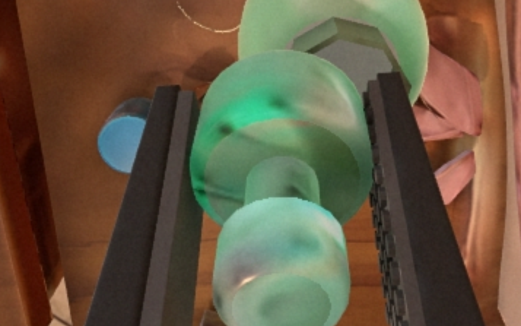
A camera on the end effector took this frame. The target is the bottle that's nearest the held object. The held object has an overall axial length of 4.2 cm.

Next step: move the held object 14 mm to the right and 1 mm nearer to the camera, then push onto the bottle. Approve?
No. Tilt the held object's back end 13° nearer to the camera, pivoting on its leading end. Then make that move, and guide it straight on.

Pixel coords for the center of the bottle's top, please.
(346,95)

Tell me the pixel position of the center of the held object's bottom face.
(282,119)

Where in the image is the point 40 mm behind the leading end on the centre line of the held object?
(281,295)

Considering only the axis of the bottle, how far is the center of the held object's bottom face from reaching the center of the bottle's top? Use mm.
6 mm

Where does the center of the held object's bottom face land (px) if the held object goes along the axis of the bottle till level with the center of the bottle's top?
(282,108)
